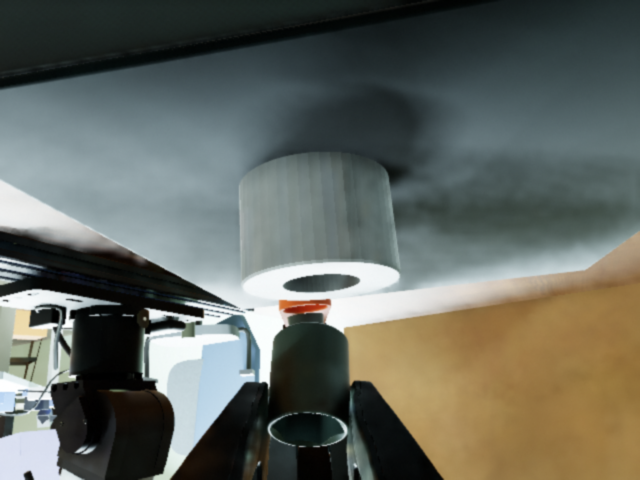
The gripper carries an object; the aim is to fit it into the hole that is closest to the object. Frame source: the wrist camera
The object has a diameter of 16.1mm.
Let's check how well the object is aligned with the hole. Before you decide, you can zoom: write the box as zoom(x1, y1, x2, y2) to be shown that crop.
zoom(130, 180, 430, 480)
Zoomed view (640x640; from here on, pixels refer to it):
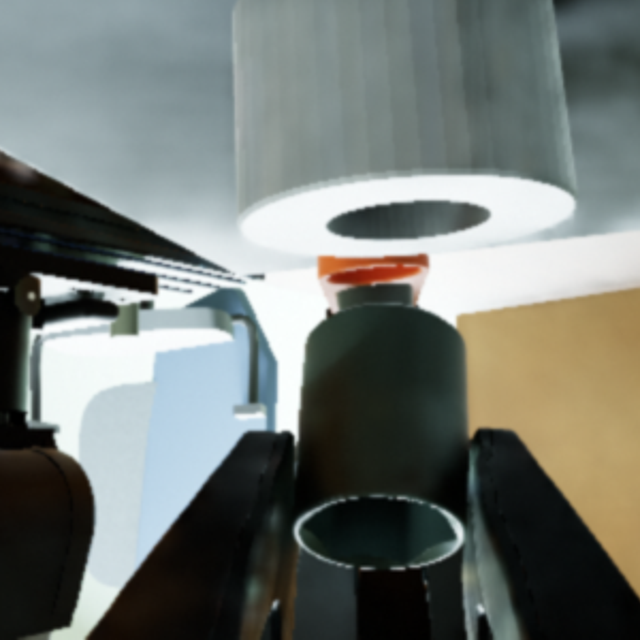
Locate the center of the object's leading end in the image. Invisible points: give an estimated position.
[385, 346]
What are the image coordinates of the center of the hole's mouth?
[408, 221]
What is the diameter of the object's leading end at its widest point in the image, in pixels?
161 px
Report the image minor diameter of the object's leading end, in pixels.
88 px
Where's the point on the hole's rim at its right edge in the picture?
[491, 215]
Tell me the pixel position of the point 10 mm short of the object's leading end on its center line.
[382, 438]
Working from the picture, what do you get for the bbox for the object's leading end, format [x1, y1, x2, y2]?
[305, 299, 465, 388]
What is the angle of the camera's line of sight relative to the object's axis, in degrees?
57 deg
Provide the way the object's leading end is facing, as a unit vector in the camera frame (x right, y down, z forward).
[0.01, -0.71, 0.70]
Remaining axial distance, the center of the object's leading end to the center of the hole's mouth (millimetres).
14 mm
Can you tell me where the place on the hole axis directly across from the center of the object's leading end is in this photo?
[418, 352]
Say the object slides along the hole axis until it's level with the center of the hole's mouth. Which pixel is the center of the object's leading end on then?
[376, 208]
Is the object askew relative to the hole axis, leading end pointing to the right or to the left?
right
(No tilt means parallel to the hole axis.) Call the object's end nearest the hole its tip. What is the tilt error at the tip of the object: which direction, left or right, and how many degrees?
Right, 4°
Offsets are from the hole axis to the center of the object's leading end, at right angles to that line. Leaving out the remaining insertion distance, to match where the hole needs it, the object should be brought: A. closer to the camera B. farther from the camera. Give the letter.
B
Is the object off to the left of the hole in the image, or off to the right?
It's off to the left.
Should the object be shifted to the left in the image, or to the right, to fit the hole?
It should be shifted to the right.
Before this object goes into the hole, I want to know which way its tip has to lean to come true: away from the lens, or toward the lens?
Toward the lens
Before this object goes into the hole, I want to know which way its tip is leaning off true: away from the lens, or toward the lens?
Away from the lens
